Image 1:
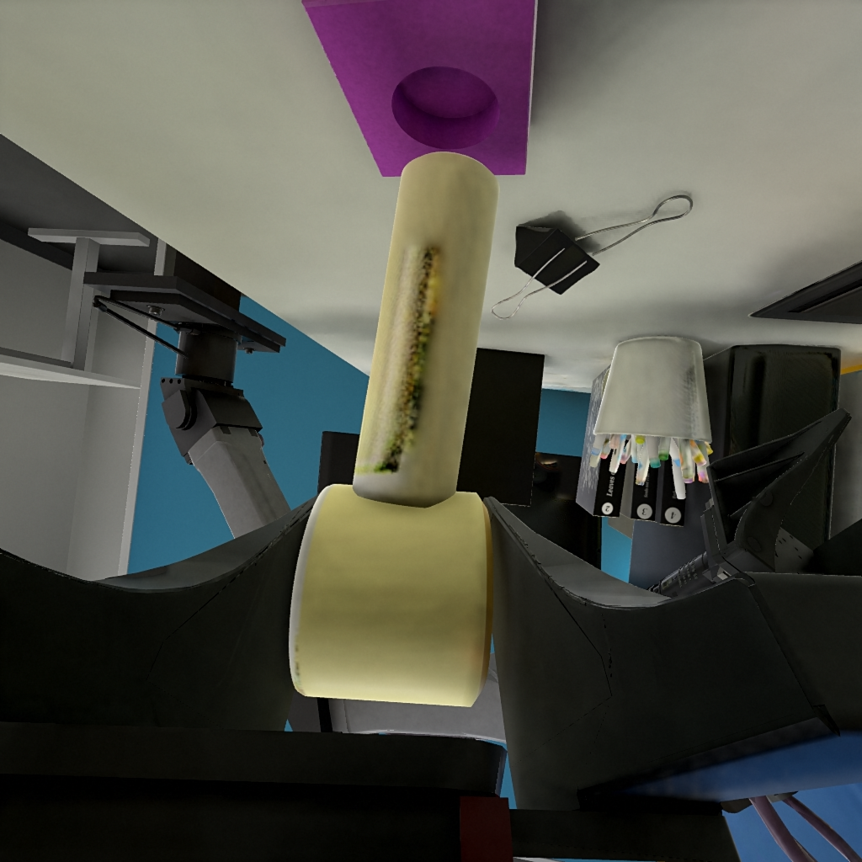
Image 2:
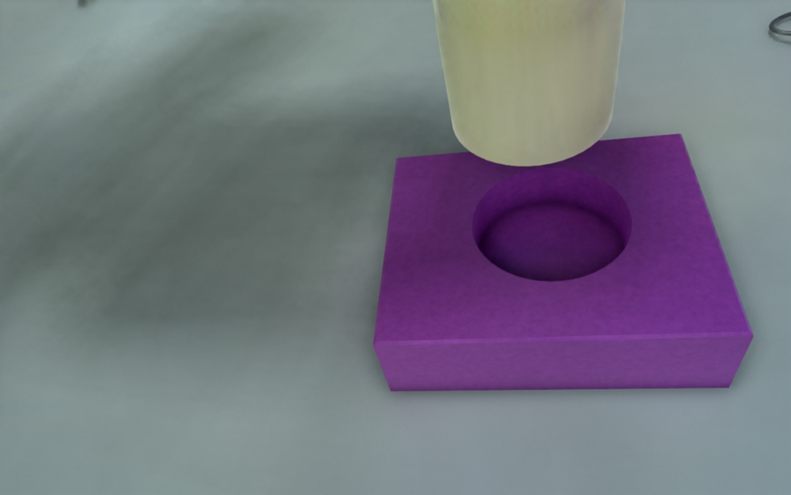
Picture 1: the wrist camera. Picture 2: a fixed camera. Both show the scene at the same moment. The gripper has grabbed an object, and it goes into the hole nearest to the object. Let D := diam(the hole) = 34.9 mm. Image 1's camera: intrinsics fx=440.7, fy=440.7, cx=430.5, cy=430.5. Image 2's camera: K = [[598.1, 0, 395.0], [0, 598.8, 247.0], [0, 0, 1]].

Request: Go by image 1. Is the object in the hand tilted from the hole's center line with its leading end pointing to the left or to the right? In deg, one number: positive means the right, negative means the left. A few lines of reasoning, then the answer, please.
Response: Leading end at [449, 179]
50 mm back along its center line: [432, 337]
If it were straight, that would be at [433, 337]
The difference has a component of 1.0 px to the left
At about 3.24 px/mm, that's 1.0 / 3.24 = 0.3 mm
Its back end leans asin(0.3 / 50) = 0° that way
=> 0
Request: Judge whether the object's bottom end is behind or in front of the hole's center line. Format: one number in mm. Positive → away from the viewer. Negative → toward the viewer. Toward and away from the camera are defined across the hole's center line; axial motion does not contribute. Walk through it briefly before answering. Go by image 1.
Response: Image 1: leading end at [449, 179], hole at [445, 112]
Image 2: leading end at [529, 123], hole at [549, 220]
Let g be the gap along the axis, d the offset away from image 1's camera, and s the offset to the right in image 1
s ≈ 3.3 mm
In image 1 it looks 16.6 mm out along the axis: 0.79 g + 0.61 d - 0.01 s = 16.6
In image 2 it looks -4.0 mm across the axis (right is positive): 0.99 d + 0.12 s = -4.0
Solving: g = 24.5 mm, d = -4.4 mm
=> -4.4
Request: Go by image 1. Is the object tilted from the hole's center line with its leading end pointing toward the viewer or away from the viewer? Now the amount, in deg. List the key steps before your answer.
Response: Leading end at [449, 179]
50 mm back along its center line: [432, 337]
If it were straight, that would be at [433, 337]
The difference has a component of 0.1 px away from the viewer
At about 0.79 px/mm, that's 0.1 / 0.79 = 0.1 mm
Its back end leans asin(0.1 / 50) = 0° that way
=> 0°
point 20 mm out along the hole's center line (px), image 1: [439, 173]
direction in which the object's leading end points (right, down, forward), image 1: [0.10, -0.99, 0.03]
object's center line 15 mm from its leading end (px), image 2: [528, 57]
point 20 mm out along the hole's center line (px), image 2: [550, 151]
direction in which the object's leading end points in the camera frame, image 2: [0.18, 0.65, 0.74]
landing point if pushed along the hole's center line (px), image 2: [531, 208]
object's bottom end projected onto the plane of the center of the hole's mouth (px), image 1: [456, 103]
